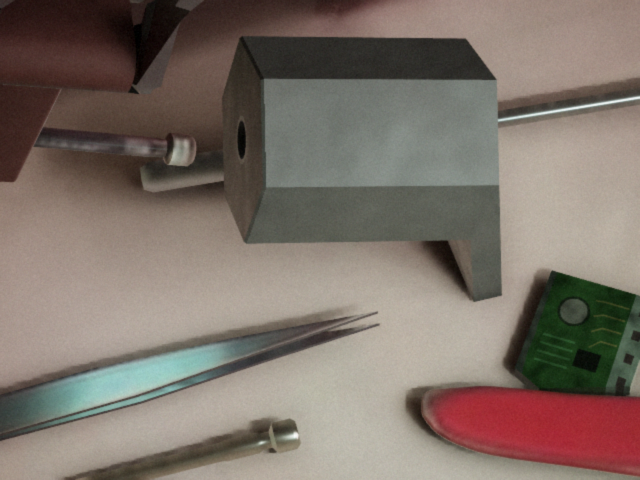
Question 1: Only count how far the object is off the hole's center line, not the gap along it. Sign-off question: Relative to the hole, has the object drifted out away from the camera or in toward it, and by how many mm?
In toward the camera, 2 mm

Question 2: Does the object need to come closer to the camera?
No.

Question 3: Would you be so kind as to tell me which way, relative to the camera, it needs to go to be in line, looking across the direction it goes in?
Away from the camera

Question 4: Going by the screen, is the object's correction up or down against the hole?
The correction is up on the screen.

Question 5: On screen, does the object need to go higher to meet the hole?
Yes

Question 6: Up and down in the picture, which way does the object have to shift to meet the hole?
Up

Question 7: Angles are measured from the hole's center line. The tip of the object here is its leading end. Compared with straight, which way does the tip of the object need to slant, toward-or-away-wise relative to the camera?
Toward the camera

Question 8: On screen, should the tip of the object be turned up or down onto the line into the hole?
up
